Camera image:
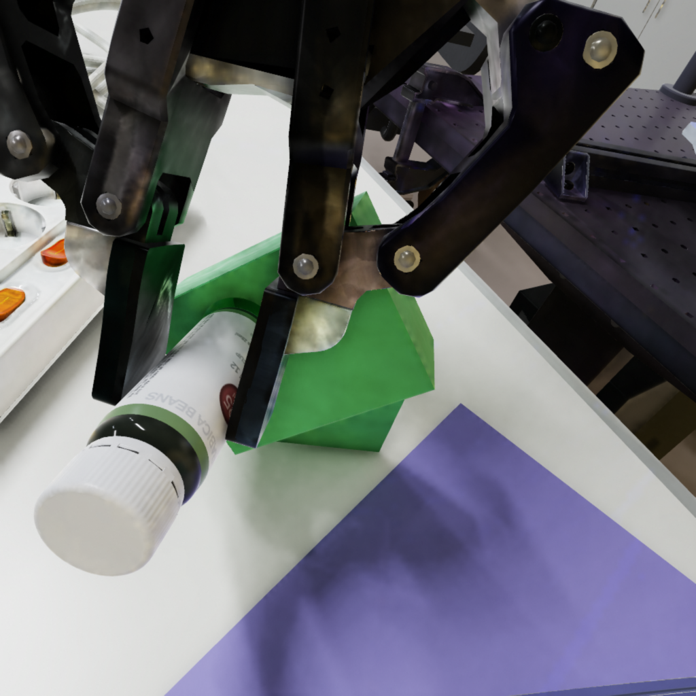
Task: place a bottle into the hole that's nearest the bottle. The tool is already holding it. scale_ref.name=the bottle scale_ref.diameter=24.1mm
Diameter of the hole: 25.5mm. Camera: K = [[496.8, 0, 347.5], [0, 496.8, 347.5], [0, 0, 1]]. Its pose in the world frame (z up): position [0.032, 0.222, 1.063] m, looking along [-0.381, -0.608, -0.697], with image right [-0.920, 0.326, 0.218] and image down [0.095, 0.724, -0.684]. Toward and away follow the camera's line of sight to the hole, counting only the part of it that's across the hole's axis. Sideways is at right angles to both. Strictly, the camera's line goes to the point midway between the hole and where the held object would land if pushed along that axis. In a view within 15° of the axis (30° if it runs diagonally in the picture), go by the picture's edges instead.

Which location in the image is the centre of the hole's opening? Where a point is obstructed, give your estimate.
(240, 335)
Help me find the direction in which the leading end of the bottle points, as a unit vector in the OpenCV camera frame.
[0.11, -0.43, 0.90]
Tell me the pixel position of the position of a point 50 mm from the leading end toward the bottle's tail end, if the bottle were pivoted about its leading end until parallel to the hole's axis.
(161, 437)
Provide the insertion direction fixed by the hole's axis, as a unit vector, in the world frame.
[-0.51, -0.81, -0.28]
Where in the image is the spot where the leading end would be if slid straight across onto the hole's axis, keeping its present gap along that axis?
(238, 337)
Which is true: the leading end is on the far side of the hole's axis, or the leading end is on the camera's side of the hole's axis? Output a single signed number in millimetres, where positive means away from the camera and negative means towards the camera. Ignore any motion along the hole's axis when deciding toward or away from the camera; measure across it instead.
+0.5
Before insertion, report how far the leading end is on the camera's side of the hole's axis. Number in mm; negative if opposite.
-0.5
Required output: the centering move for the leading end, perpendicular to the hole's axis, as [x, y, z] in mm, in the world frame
[-0.1, -0.2, 0.6]
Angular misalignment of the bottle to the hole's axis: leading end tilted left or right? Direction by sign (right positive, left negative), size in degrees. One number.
0
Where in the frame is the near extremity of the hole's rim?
(262, 307)
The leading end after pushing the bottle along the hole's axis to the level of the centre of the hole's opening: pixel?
(239, 337)
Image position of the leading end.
(238, 339)
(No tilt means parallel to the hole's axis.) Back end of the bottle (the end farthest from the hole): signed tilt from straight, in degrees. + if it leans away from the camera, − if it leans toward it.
-2°
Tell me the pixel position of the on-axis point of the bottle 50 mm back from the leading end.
(167, 433)
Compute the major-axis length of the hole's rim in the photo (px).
83 px
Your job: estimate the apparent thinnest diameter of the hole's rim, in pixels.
69 px
